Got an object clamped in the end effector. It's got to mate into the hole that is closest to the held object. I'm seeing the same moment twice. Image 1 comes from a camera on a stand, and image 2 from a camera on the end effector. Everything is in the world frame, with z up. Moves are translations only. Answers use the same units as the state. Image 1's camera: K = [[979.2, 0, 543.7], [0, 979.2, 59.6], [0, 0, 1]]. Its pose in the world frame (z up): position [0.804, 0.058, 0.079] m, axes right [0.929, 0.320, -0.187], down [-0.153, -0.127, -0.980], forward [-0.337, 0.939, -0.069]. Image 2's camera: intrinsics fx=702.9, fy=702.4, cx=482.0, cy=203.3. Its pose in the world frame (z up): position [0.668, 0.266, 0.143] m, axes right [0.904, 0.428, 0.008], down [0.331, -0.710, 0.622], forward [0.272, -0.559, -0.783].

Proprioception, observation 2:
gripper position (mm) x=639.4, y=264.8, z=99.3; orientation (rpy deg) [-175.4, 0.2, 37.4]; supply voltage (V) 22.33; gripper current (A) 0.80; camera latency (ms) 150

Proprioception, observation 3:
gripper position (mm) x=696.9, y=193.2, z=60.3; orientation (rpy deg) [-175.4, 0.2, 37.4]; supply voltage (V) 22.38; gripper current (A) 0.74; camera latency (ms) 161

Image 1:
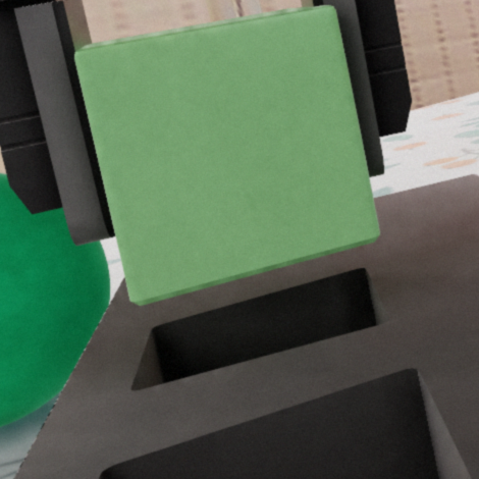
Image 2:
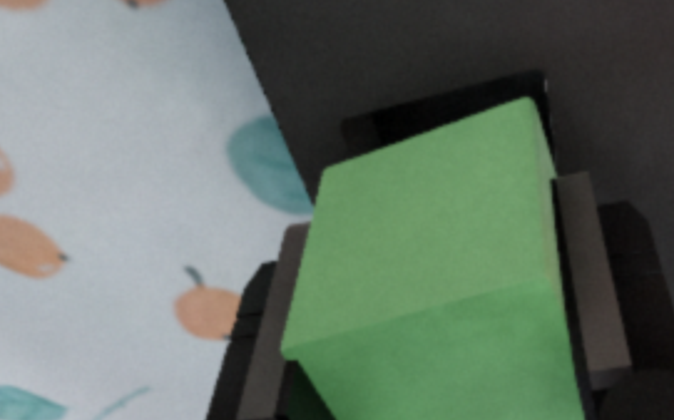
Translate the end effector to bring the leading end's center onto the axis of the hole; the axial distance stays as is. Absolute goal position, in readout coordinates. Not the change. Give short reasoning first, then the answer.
Now at x=696.9, y=193.2, z=60.3
Move by x=0.9, y=-1.5, z=0.0
x: 696.9 + 0.9 = 697.8
y: 193.2 - 1.5 = 191.7
z: 60.3 + 0.0 = 60.3
Answer: x=697.8, y=191.7, z=60.3
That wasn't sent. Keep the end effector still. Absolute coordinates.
x=696.9, y=193.2, z=60.3
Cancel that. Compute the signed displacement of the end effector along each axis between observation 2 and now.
x=57.5, y=-71.6, z=-39.0
